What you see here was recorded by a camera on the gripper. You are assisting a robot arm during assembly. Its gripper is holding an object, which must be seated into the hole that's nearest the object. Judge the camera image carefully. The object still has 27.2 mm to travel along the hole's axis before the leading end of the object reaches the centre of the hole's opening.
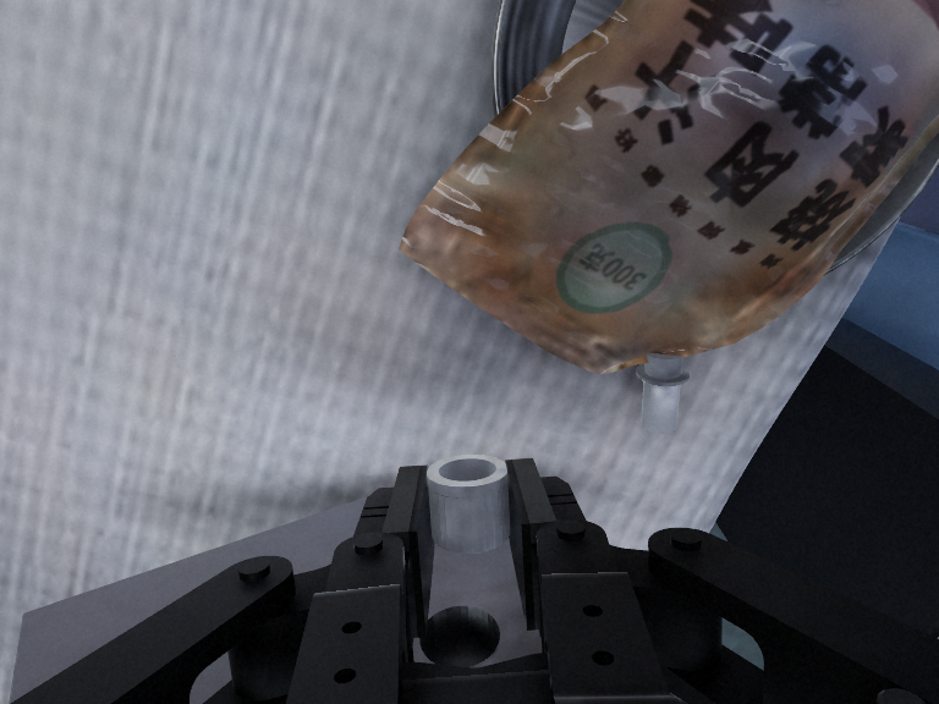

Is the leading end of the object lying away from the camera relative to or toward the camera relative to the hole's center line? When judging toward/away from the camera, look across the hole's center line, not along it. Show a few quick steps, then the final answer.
Leading end at (471, 534), hole at (459, 635)
Gap along the axis ≈ 27.2 mm
Pushed straight in, it lands at (478, 623)
Its miss has a component of 10.1 px away from the camera
Scale that way ≈ 3.06 px/mm
Offset = 10.1 / 3.06 = 3.3 mm
Answer: Away
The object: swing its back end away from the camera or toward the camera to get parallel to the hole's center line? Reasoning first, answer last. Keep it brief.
If it were straight, the object would be seen about 53° from end-on
It's seen about 62° from end-on
Its back end leans 62 - 53 = 9° away from the camera, so its leading end points toward the camera
Answer: Toward
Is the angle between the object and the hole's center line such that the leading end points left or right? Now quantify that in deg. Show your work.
Leading end at (471, 534)
10 mm back along its center line: (469, 495)
If it were straight, that would be at (468, 499)
The difference has a component of 0.8 px right
At about 4.29 px/mm, that's 0.8 / 4.29 = 0.2 mm
Its back end leans asin(0.2 / 10) = 1° that way, so its leading end points left
Answer: Left, 1°
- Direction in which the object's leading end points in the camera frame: [0.05, 0.98, 0.21]
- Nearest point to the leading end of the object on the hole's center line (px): (451, 545)
